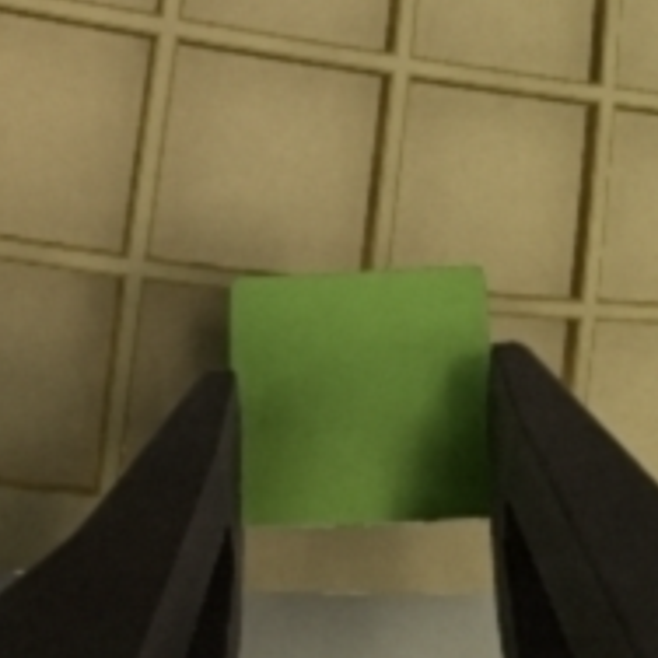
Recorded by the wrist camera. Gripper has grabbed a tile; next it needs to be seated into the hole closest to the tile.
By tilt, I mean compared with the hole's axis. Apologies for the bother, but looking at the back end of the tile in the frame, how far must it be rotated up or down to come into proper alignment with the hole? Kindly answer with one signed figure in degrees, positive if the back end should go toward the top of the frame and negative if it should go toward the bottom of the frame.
-17°

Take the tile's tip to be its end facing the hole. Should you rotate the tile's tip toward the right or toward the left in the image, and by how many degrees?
Toward the left, 22°

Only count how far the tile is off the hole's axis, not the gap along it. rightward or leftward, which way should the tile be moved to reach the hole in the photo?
leftward

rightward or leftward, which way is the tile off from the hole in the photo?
rightward

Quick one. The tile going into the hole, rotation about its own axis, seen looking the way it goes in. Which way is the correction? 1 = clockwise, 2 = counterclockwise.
1

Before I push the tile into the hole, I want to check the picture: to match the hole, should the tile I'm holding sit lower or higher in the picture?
lower

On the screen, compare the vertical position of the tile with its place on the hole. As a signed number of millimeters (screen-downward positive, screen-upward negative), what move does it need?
+4.1 mm
